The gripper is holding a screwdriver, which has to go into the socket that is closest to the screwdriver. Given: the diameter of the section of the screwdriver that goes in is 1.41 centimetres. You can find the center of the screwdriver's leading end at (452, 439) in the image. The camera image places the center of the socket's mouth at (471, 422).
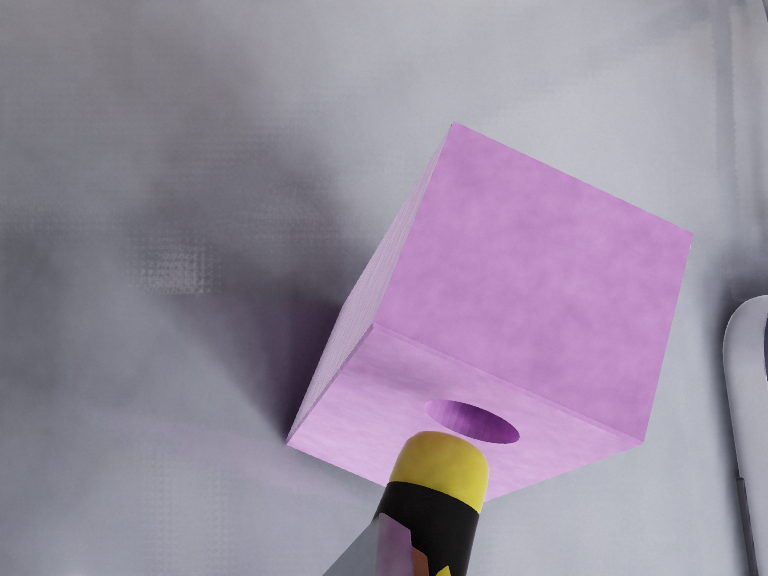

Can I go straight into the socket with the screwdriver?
No. Move the screwdriver 1.8 mm right and 7.3 mm farther from the camera. Then push it straight in.
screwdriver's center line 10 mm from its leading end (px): (431, 505)
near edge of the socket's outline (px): (476, 406)
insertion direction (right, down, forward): [0.34, -0.85, 0.41]
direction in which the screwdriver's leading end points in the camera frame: [0.33, -0.85, 0.41]
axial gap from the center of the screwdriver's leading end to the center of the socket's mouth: 5.9 mm
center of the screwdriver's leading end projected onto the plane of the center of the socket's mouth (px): (464, 403)
